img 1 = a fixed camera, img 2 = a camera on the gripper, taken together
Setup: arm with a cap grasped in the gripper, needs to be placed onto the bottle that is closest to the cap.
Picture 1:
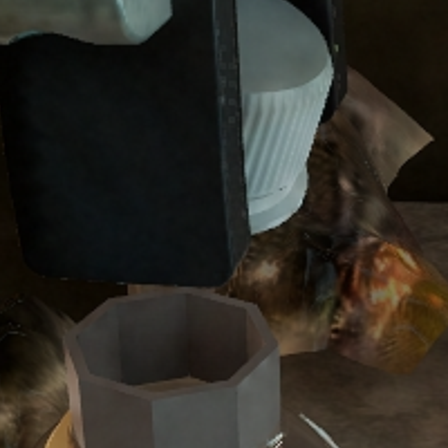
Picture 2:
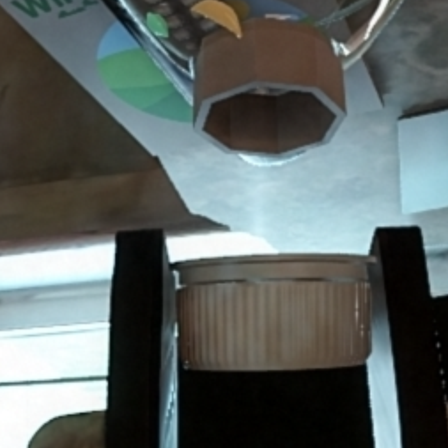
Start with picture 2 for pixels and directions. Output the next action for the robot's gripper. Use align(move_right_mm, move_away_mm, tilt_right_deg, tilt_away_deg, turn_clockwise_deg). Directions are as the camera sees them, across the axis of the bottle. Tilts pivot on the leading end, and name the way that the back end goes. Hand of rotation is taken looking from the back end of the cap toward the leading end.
align(0.2, -0.6, 0, -17, 0)
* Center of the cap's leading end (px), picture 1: (164, 155)
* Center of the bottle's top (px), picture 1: (170, 340)
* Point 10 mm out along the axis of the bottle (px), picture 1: (165, 262)
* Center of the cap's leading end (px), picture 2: (272, 259)
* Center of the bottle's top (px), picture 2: (268, 122)
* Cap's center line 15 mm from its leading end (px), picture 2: (275, 361)
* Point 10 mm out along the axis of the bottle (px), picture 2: (270, 178)
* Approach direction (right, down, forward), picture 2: [-0.03, -0.95, 0.32]
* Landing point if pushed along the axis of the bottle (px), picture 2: (267, 124)
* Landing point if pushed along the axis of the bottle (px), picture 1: (174, 341)
